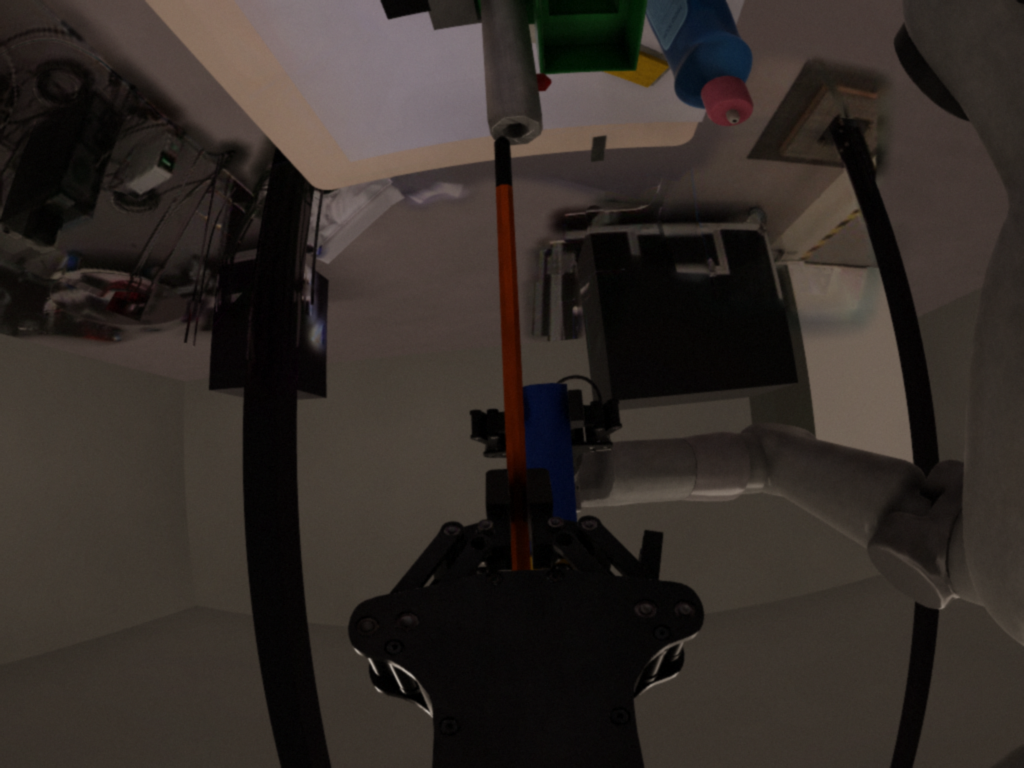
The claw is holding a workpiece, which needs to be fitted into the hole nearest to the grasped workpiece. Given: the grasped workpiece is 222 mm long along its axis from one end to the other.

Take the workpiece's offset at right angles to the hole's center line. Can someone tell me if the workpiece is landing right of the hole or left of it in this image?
It's landing left of it.
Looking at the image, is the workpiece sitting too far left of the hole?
Yes
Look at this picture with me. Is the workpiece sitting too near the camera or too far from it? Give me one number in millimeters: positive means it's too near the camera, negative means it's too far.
-3.5 mm
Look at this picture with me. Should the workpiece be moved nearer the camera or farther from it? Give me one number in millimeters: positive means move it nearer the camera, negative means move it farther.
+3.5 mm
